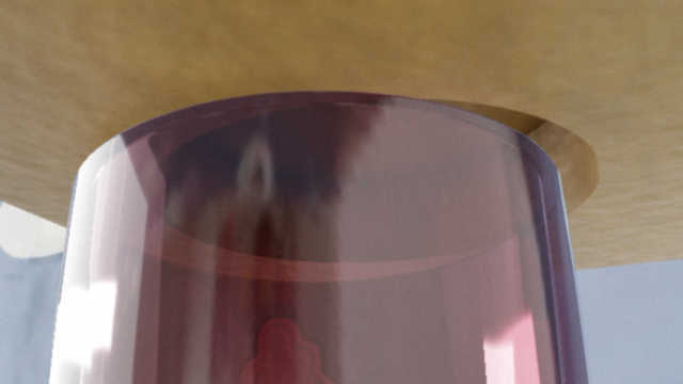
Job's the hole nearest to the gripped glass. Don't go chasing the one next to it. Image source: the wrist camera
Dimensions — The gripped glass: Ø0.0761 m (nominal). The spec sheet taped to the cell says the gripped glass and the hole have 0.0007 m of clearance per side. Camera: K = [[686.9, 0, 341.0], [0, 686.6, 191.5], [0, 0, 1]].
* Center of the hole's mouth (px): (371, 204)
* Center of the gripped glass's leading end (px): (320, 216)
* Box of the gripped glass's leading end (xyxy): [72, 89, 559, 284]
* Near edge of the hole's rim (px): (378, 98)
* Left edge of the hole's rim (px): (155, 212)
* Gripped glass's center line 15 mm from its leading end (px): (321, 306)
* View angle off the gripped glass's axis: 68 deg
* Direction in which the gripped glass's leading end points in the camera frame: [-0.02, -0.91, 0.41]
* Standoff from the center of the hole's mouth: 5.1 mm
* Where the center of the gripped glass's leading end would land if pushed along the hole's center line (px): (319, 188)
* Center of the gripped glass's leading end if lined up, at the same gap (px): (373, 231)
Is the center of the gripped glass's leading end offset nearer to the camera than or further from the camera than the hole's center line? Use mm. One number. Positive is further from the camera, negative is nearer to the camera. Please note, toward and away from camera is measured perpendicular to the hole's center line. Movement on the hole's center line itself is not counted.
-9.0
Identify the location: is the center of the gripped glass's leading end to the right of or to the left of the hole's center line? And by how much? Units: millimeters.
8.9 mm left
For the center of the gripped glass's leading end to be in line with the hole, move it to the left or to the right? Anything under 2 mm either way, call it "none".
Right
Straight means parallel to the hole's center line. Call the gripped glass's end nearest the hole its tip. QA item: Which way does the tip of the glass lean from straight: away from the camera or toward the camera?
The tip leans 3° away from the camera.
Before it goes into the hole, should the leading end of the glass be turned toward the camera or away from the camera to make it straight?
toward
